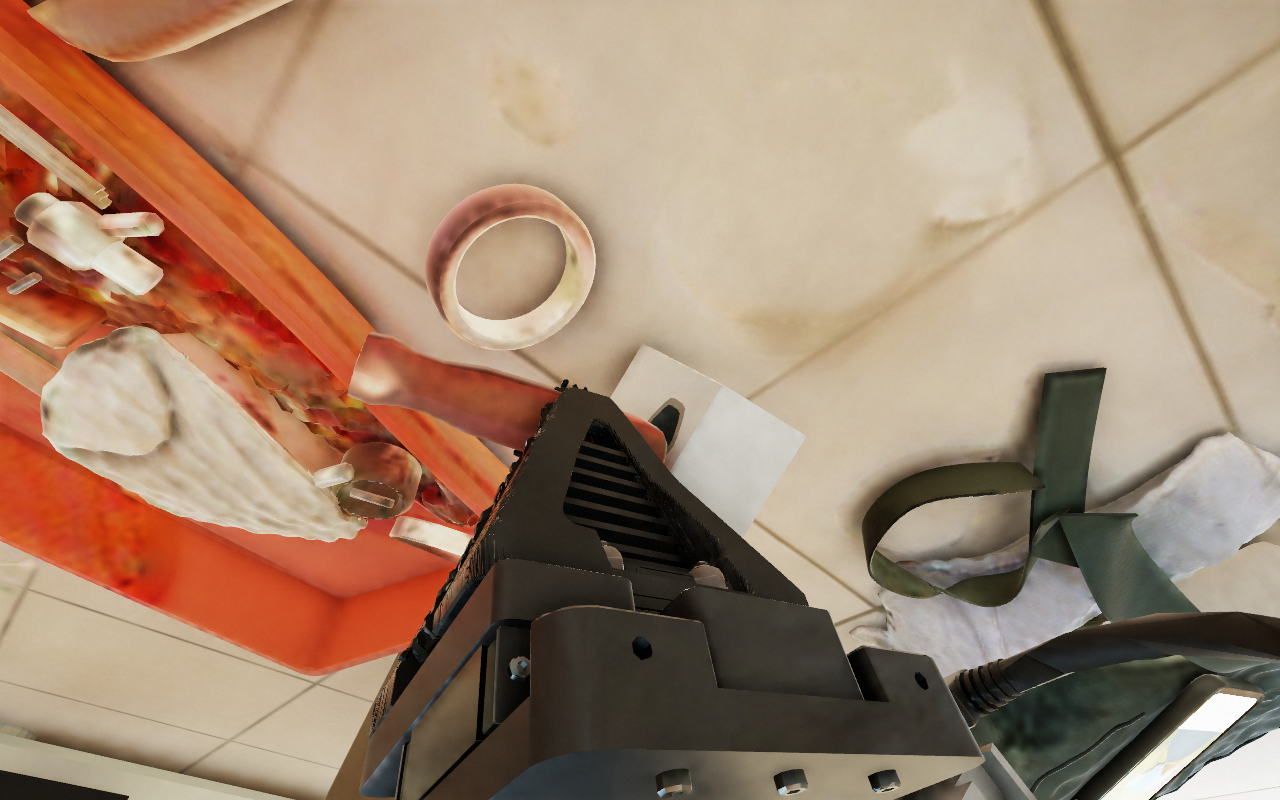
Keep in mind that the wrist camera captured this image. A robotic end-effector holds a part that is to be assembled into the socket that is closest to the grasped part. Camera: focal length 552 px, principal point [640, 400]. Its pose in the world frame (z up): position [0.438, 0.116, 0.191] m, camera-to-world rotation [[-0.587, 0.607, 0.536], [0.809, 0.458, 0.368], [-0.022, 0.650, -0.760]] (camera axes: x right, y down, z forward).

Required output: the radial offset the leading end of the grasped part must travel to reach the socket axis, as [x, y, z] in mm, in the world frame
[1.9, 0.0, -12.3]

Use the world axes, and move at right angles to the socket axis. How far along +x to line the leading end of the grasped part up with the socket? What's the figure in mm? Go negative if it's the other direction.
1.9

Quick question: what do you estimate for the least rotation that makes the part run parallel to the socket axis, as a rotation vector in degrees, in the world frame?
[7, 0, -7]

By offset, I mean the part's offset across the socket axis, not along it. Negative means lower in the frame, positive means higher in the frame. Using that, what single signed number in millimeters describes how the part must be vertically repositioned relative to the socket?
+6.2 mm

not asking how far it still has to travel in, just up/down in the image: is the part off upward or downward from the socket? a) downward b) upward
a

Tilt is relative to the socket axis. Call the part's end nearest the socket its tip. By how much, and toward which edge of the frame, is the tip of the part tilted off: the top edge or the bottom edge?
9° toward the top edge

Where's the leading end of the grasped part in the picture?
[659, 456]

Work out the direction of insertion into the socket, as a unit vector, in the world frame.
[0.00, 1.00, 0.00]

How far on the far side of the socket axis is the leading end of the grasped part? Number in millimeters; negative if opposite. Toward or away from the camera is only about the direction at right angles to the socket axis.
-10.8

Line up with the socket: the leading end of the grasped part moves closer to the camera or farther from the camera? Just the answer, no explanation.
Farther

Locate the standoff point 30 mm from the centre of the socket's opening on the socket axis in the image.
[579, 390]

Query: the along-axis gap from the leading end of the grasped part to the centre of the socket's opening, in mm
1.3 mm

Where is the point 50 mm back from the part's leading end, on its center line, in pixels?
[498, 406]

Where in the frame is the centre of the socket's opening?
[659, 433]

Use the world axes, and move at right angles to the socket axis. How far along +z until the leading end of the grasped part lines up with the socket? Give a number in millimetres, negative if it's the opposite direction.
-12.3
